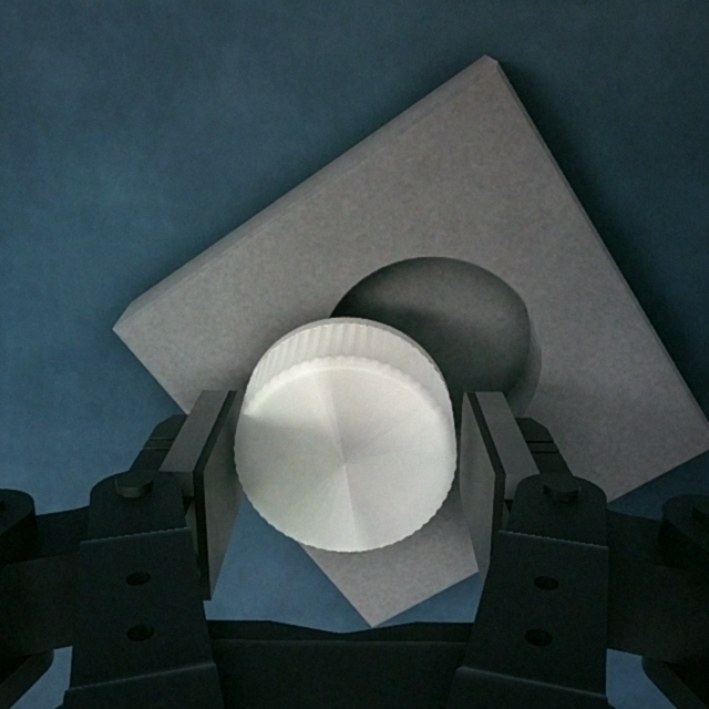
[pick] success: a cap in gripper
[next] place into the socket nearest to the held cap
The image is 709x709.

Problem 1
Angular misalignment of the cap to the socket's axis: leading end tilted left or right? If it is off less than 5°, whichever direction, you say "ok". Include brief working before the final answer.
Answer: Leading end at (348, 413)
10 mm back along its center line: (347, 438)
If it were straight, that would be at (347, 438)
The difference has a component of 0.5 px left
At about 5.34 px/mm, that's 0.5 / 5.34 = 0.1 mm
Its back end leans asin(0.1 / 10) = 1° that way, so its leading end points right
Final answer: ok
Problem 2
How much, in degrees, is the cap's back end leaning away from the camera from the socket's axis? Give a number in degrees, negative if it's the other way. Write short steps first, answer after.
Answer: Leading end at (348, 413)
10 mm back along its center line: (347, 438)
If it were straight, that would be at (347, 438)
The difference has a component of 0.5 px closer to the camera
At about 4.67 px/mm, that's 0.5 / 4.67 = 0.1 mm
Its back end leans asin(0.1 / 10) = 1° that way, so its leading end points farther from the camera
Final answer: -1
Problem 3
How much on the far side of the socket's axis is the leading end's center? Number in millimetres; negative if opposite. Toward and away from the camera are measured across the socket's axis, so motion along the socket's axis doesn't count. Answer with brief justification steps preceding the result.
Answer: Leading end at (348, 413), socket at (429, 364)
Gap along the axis ≈ 3.1 mm
Pushed straight in, it lands at (348, 406)
Its miss has a component of 35.4 px farther from the camera
Scale that way ≈ 4.5 px/mm
Offset = 35.4 / 4.5 = 7.9 mm
Final answer: 7.9
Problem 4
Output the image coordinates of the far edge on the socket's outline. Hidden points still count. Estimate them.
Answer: (434, 461)
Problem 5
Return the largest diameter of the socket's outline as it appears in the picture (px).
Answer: 223 px
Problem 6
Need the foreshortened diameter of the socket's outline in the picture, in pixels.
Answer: 203 px
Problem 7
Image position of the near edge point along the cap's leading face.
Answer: (338, 316)
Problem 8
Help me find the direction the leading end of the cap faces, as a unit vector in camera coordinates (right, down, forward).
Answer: [0.02, -0.40, 0.92]
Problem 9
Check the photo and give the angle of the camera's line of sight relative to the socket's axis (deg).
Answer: 25°
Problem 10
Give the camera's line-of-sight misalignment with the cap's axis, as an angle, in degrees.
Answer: 28°
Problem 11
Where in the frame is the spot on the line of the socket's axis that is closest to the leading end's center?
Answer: (431, 371)
